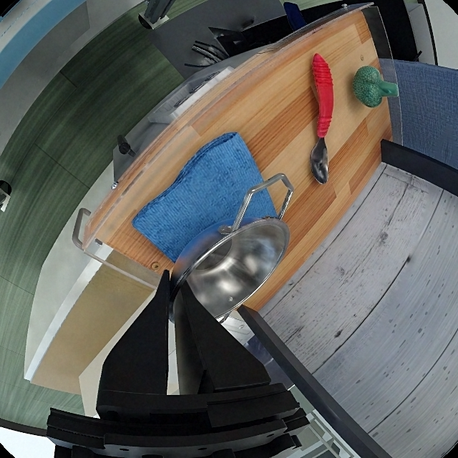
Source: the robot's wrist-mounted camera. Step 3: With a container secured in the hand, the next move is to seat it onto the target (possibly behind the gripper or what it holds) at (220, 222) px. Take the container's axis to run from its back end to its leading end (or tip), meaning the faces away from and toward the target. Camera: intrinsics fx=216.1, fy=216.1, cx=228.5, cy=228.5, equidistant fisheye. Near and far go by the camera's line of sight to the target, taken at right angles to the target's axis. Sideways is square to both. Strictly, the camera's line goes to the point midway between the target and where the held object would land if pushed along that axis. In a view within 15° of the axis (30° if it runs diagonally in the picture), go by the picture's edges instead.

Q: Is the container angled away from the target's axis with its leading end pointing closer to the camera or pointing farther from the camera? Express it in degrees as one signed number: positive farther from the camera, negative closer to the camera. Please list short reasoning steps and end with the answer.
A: If it were straight, the container would be seen about 43° from end-on
It's seen about 57° from end-on
Its back end leans 57 - 43 = 14° farther from the camera, so its leading end points closer to the camera
Answer: -14
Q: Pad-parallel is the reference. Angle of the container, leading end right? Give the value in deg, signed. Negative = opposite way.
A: -26
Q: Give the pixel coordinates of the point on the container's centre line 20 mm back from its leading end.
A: (227, 271)
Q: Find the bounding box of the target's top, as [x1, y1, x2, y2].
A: [126, 130, 283, 289]
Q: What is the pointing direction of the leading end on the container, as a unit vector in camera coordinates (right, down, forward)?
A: [-0.57, -0.60, 0.56]
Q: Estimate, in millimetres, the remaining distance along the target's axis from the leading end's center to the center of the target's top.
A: 27.1 mm
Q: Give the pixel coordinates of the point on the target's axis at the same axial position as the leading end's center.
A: (237, 238)
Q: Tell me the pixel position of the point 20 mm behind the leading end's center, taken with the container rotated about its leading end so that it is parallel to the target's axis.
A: (224, 268)
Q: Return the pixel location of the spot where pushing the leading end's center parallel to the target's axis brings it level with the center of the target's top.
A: (197, 233)
